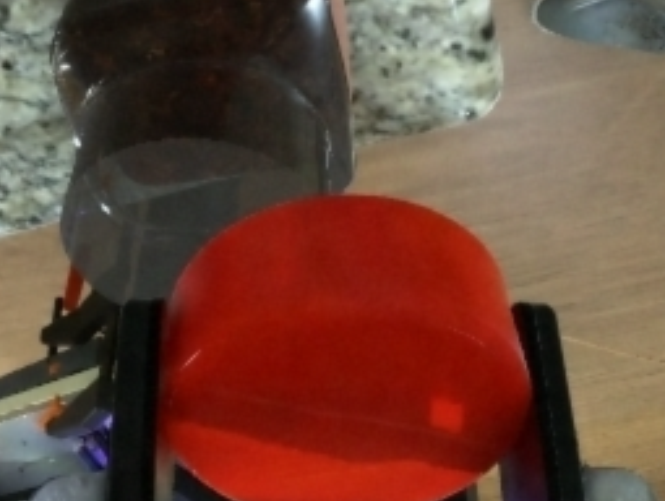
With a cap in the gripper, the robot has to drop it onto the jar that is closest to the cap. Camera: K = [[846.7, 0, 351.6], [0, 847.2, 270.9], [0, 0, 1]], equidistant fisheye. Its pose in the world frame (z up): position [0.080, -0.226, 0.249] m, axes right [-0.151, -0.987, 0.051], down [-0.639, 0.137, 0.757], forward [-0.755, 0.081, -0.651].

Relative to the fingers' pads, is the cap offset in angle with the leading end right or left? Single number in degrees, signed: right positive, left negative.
0.2

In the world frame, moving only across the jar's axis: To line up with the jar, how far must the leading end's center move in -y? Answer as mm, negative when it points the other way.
-25

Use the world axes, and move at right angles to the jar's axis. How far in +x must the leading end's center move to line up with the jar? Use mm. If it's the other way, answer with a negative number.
3

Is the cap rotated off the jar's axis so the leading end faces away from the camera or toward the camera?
away

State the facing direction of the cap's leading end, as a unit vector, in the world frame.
[-0.10, 0.03, -1.00]

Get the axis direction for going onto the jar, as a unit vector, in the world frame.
[0.00, 0.00, -1.00]

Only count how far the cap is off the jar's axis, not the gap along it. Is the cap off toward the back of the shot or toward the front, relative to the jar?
Toward the front

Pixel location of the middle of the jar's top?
(195, 244)

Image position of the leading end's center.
(339, 322)

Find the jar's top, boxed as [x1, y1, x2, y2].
[59, 138, 333, 327]

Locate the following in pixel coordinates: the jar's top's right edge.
(334, 247)

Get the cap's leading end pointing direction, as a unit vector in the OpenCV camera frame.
[-0.06, -0.69, 0.72]

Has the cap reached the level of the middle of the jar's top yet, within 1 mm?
no

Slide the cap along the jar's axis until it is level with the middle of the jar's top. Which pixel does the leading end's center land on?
(334, 234)

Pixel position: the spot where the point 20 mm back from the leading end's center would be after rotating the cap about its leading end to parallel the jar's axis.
(344, 427)

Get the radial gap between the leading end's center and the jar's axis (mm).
25 mm
